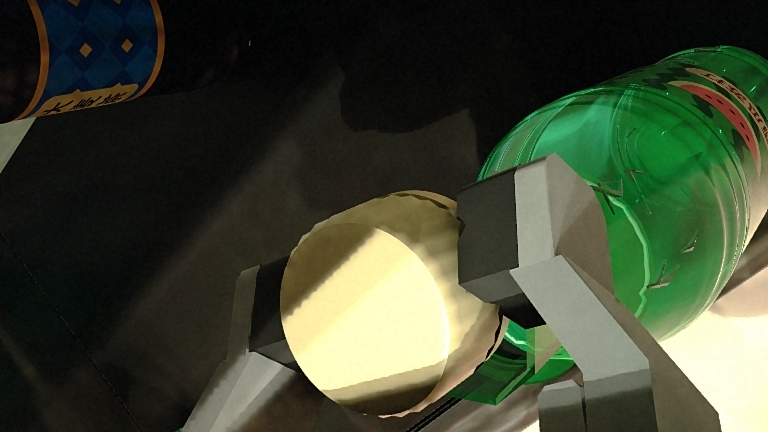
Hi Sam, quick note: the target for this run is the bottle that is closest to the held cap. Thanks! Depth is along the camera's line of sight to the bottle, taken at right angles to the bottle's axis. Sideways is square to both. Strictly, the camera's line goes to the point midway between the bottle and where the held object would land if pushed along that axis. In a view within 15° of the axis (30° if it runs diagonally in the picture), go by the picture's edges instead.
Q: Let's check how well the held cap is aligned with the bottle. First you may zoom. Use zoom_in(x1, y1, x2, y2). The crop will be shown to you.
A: zoom_in(190, 0, 610, 420)
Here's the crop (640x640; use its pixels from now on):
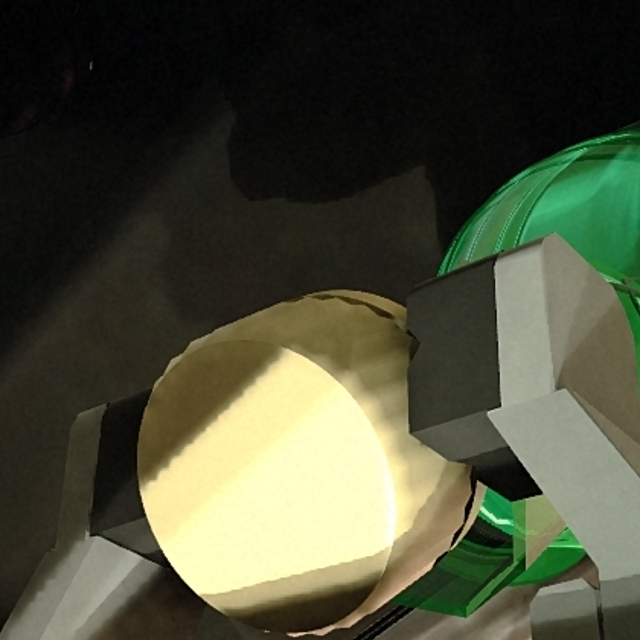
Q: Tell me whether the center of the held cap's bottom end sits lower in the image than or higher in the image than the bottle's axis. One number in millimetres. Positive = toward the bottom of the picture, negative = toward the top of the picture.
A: -10.8
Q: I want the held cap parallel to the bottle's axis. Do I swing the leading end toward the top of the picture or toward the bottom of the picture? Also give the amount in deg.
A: Up, 2.3°
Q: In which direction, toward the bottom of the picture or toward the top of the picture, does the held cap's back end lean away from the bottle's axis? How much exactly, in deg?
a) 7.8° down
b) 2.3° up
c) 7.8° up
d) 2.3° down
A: b
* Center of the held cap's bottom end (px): (353, 435)
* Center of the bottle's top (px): (423, 511)
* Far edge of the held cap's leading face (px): (260, 507)
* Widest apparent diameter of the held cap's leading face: 297 px
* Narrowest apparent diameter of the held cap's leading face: 248 px
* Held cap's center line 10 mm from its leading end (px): (304, 462)
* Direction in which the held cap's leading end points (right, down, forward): [0.51, -0.20, 0.84]
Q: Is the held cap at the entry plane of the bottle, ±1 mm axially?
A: No
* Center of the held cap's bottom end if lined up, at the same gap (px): (383, 543)
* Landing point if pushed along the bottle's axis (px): (395, 408)
